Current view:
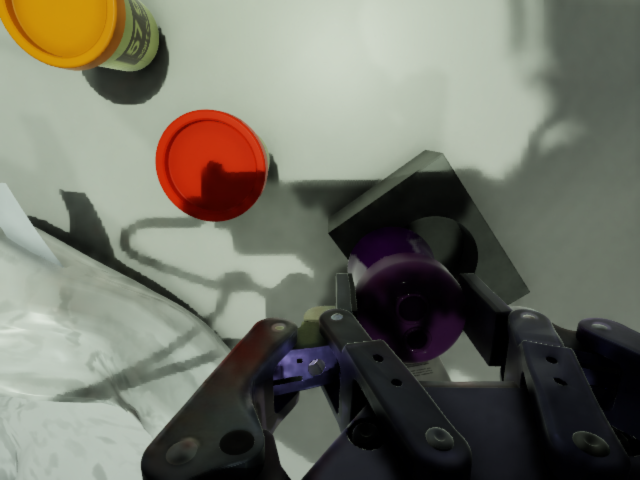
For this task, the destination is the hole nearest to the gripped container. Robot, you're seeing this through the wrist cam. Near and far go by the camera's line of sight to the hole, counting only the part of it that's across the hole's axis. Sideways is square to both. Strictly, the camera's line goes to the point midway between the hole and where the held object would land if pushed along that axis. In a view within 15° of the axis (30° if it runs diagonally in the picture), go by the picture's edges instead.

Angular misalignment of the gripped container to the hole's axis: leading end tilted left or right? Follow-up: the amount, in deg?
0°
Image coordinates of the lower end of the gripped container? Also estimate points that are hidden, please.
(390, 267)
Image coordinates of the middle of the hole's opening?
(431, 260)
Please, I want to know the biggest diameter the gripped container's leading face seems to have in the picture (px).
87 px
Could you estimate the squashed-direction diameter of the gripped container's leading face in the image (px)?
80 px
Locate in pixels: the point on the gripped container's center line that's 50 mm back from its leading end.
(409, 310)
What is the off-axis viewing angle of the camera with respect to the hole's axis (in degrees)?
25°
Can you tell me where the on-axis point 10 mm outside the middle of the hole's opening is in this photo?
(436, 267)
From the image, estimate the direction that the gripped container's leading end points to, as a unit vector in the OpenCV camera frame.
[0.03, -0.28, 0.96]
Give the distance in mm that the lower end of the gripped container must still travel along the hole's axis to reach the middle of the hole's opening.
2 mm
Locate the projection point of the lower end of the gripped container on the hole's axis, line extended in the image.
(432, 261)
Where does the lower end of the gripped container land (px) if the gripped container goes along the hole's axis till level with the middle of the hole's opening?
(389, 266)
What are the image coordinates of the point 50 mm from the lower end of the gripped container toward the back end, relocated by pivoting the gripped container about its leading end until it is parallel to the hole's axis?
(409, 310)
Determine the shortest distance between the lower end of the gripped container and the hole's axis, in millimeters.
23 mm
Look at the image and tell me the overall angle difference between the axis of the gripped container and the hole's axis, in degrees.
0°
